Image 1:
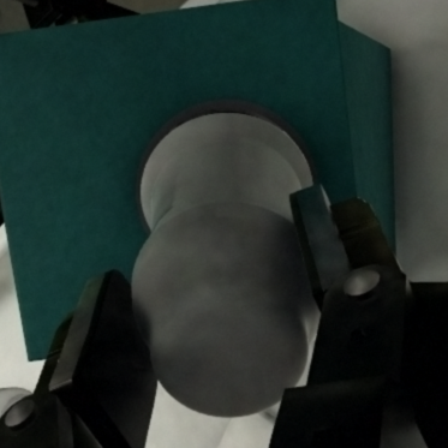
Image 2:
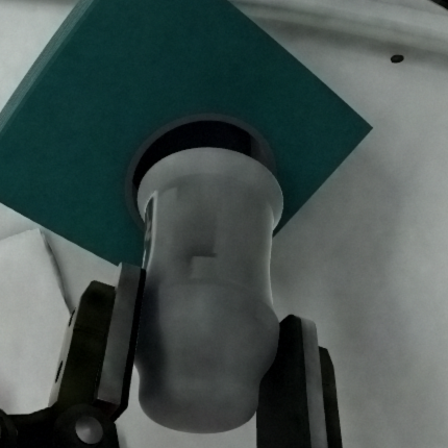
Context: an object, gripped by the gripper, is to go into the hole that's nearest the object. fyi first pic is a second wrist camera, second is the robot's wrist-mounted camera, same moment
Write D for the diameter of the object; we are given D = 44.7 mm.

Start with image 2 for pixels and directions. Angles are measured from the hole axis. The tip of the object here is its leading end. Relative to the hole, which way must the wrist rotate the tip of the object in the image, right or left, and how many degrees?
Left, 19 degrees
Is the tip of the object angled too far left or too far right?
Too far right
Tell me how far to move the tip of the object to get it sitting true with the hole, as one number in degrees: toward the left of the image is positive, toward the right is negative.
19°
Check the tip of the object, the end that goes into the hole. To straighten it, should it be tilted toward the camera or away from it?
Away from it
